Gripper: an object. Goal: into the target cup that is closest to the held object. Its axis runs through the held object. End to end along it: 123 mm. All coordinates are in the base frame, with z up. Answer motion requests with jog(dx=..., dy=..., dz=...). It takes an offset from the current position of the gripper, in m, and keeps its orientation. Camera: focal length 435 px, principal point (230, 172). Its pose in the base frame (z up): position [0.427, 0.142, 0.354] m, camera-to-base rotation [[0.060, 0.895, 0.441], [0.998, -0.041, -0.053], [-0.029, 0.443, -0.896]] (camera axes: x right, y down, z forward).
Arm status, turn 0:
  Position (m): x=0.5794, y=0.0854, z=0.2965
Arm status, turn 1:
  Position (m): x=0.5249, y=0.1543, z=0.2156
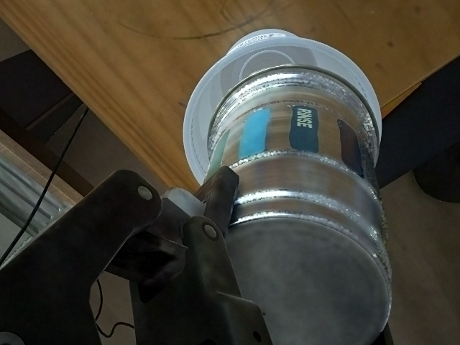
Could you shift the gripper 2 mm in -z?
jog(dx=0.0000, dy=0.0000, dz=-0.0020)

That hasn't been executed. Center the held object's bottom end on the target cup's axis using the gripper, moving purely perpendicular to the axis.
jog(dx=-0.0007, dy=-0.0044, dz=0.0000)
